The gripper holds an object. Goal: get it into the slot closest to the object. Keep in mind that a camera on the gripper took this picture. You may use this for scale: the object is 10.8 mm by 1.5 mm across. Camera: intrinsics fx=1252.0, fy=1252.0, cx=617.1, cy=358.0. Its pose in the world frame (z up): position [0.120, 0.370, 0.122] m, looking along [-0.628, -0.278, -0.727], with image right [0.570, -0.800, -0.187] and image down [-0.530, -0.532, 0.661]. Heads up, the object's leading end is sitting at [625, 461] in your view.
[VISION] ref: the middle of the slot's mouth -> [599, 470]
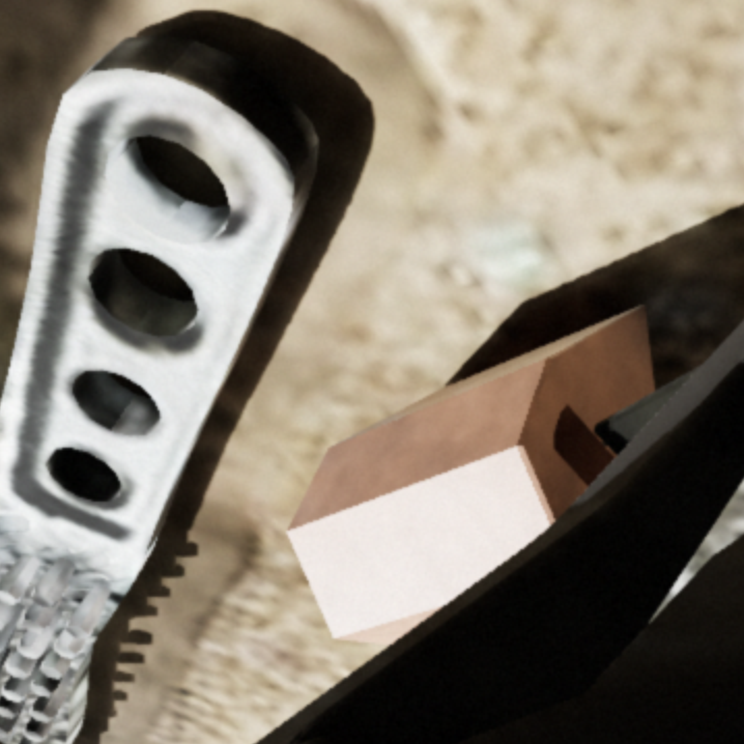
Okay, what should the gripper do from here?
Swing the object's tail end 7 degrees toward the bottom of the picture and 7 degrees away from the viewer, pivoting on its leading end. Turn it 6 degrees anticlockwise, as seen from its tail end. Shift the object 2 mm away from the viewer. Then guide it straight in.

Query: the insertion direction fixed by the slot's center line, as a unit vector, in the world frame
[-0.94, 0.34, 0.00]

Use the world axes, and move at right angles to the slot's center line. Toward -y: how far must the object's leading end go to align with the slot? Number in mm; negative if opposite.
1

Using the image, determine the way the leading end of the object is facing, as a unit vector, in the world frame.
[-0.98, 0.17, -0.02]
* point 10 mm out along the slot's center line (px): [674, 444]
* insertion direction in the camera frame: [-0.81, 0.32, 0.50]
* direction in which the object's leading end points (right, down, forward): [-0.70, 0.42, 0.58]
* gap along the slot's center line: 5 mm
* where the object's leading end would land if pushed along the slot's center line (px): [590, 473]
